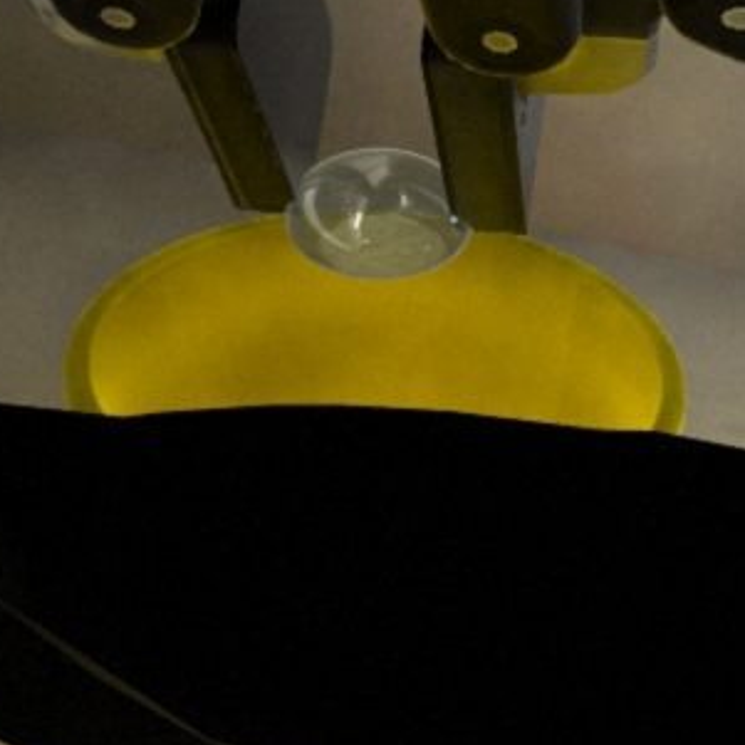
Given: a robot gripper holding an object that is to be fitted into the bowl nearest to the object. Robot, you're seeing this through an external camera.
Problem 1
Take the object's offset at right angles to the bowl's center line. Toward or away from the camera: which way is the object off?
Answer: Away from the camera
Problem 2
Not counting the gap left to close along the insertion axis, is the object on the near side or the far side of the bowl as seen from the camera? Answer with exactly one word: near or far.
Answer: far
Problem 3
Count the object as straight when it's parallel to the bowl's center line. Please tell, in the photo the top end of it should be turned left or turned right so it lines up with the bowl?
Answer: right
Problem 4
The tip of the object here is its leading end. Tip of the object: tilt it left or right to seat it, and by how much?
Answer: Left by 3.0°
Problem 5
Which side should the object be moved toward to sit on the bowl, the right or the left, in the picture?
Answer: right
